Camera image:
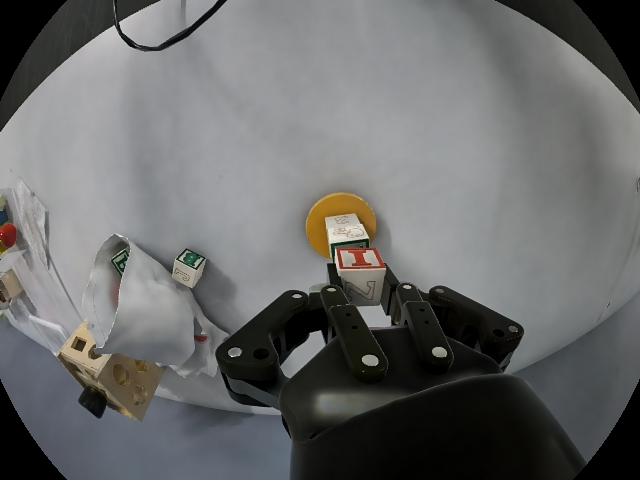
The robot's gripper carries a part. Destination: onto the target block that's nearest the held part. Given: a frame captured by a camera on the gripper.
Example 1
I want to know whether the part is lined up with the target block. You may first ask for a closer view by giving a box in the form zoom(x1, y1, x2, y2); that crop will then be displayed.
zoom(300, 190, 400, 290)
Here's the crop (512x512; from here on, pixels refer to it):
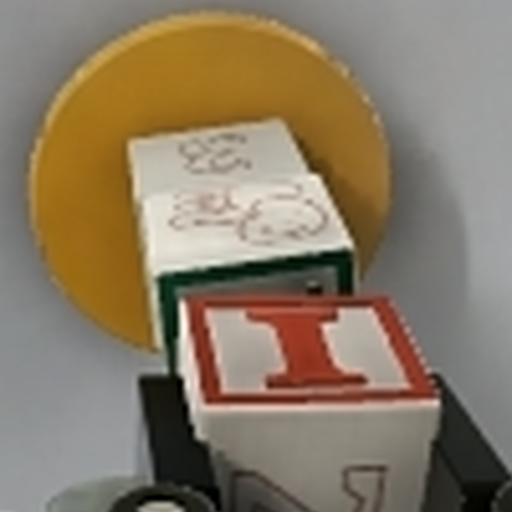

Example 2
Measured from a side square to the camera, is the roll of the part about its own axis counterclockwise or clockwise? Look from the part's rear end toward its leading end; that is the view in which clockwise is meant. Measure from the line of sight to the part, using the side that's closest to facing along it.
clockwise

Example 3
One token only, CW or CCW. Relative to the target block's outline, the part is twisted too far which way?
CW

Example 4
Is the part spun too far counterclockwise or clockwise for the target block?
Clockwise

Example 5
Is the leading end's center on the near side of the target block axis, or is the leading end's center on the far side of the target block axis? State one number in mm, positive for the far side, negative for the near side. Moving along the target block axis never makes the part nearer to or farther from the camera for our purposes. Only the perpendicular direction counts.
2.4

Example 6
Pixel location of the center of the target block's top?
(262, 348)

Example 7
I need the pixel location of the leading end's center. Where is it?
(278, 386)

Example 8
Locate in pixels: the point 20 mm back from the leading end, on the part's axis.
(300, 463)

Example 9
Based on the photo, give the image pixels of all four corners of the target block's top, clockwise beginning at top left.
(150, 271), (356, 243), (365, 417), (174, 445)

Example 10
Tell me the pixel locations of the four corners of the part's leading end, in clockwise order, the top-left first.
(179, 293), (390, 292), (367, 470), (172, 474)

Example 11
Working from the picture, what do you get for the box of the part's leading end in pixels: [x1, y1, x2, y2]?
[172, 292, 390, 474]

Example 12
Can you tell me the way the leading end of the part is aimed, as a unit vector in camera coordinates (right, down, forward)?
[-0.02, -0.41, 0.91]

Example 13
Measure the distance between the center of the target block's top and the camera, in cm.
18.6 cm

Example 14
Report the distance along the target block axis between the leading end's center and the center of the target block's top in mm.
7.9 mm

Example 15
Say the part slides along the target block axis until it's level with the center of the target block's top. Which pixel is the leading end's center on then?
(271, 360)

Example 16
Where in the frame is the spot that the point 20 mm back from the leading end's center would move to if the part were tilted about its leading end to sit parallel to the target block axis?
(299, 463)
